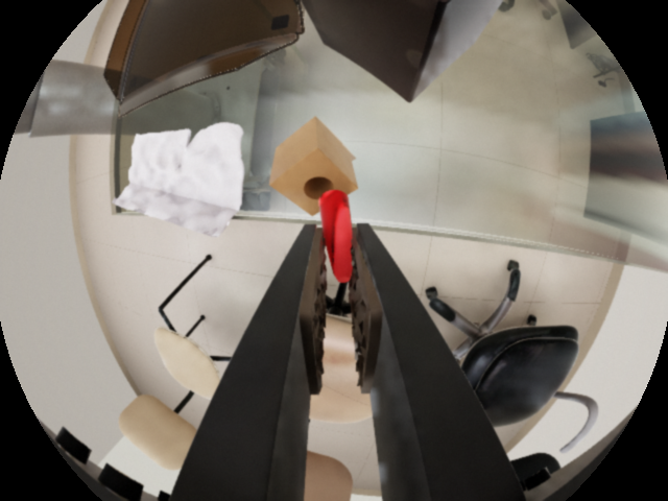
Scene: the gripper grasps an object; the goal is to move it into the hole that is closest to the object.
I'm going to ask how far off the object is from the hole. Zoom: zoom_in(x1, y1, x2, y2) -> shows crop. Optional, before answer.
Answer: zoom_in(230, 130, 430, 330)
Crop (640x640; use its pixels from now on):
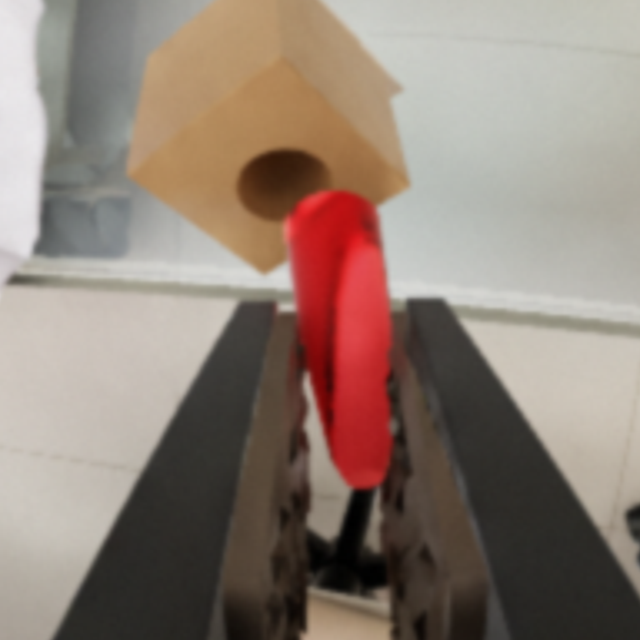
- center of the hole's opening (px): (284, 187)
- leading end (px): (332, 227)
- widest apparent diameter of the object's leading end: 97 px
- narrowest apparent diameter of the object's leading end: 70 px
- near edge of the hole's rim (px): (280, 149)
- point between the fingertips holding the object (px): (343, 417)
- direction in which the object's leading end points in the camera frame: [-0.09, -0.82, 0.57]
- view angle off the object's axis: 43°
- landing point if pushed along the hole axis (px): (325, 167)
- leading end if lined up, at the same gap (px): (288, 247)
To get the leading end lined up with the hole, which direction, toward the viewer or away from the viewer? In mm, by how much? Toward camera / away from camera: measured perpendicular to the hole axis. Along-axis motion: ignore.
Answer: away, 2.7 mm
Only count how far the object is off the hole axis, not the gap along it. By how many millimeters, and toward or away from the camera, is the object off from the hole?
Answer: 2.7 mm toward the camera.
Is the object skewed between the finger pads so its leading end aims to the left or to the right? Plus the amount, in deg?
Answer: left, 5°
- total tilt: 1°
